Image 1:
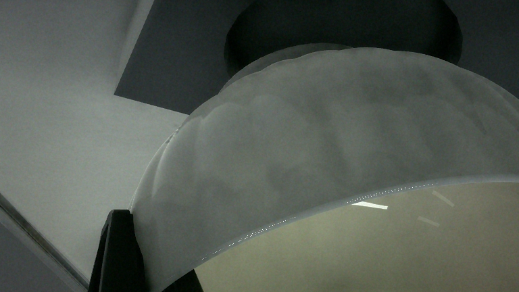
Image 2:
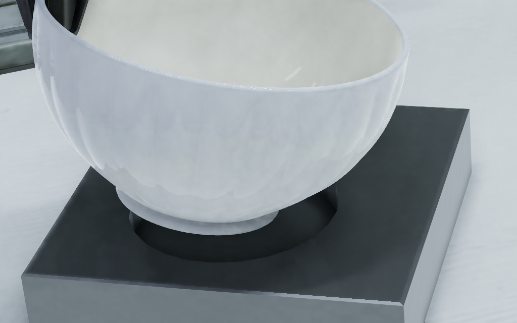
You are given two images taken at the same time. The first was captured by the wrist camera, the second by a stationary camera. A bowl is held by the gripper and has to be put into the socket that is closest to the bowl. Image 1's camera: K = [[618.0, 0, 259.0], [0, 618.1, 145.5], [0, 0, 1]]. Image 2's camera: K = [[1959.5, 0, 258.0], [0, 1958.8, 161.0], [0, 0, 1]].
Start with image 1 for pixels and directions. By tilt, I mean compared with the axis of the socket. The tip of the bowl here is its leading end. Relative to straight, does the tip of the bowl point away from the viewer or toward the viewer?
away
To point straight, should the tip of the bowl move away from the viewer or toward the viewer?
toward
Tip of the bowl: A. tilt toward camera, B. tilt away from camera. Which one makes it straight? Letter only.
A
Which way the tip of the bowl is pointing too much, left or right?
It points too much to the left.
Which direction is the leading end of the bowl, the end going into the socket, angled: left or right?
left
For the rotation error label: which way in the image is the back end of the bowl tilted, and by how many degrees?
Right, 14.1°
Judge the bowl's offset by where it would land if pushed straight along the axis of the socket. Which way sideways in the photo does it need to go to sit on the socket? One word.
right
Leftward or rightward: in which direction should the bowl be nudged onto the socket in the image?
Rightward
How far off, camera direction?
8.1 mm too far from the camera.
